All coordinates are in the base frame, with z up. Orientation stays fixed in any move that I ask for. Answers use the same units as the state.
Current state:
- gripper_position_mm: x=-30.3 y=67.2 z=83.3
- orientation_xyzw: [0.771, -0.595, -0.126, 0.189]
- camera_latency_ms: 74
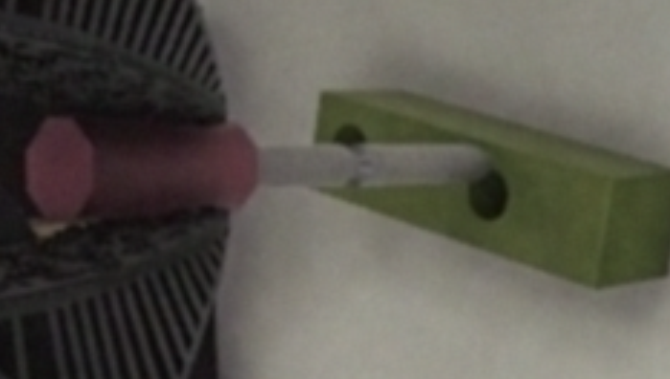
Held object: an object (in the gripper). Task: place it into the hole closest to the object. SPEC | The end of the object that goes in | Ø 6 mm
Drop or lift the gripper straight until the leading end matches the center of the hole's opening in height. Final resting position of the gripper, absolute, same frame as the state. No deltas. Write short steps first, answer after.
Now at x=-30.3 y=67.2 z=83.3
Move by x=0.0 y=0.0 z=-0.5
x: -30.3 + 0.0 = -30.3
y: 67.2 + 0.0 = 67.2
z: 83.3 - 0.5 = 82.8
=> x=-30.3 y=67.2 z=82.8
